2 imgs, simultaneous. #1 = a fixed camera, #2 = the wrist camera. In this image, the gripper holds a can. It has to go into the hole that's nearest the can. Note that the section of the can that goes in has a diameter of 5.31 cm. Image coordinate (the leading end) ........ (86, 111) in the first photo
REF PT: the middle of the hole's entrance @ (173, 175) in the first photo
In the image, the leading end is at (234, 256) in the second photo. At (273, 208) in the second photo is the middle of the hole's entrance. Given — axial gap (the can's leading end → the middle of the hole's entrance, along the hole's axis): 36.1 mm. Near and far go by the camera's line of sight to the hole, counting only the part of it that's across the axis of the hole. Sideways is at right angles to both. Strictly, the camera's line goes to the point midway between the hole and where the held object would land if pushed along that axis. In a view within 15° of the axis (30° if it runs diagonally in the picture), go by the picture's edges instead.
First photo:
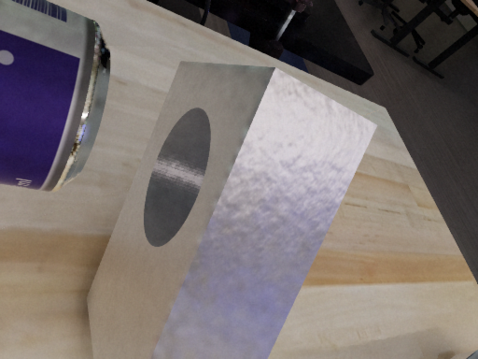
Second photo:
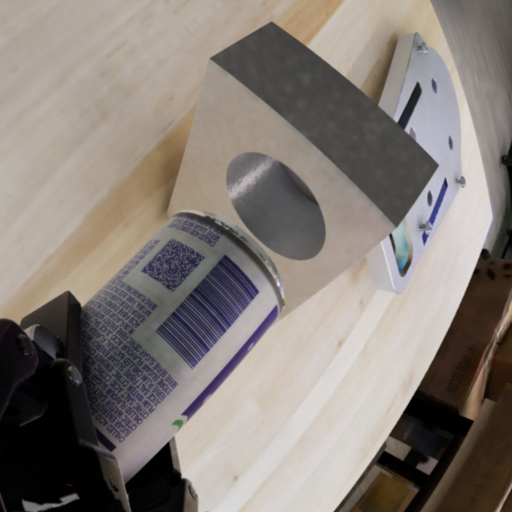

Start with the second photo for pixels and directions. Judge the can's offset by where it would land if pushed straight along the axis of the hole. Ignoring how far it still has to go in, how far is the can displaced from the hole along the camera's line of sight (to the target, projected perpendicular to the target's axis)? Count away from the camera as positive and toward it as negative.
-12 mm
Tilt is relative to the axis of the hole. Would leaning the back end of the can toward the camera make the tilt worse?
No
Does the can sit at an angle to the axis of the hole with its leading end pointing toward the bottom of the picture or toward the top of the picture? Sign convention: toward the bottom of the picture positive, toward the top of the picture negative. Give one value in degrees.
-6
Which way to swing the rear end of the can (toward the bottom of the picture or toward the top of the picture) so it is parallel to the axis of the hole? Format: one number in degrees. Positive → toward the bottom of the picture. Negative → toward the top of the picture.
-6
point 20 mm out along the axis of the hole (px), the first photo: (121, 158)
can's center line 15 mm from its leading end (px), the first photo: (33, 96)
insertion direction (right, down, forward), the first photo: [0.82, 0.29, 0.49]
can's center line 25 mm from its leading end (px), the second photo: (190, 305)
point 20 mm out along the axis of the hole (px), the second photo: (243, 235)
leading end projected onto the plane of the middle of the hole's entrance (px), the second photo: (291, 203)
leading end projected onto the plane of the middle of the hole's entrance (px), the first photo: (188, 149)
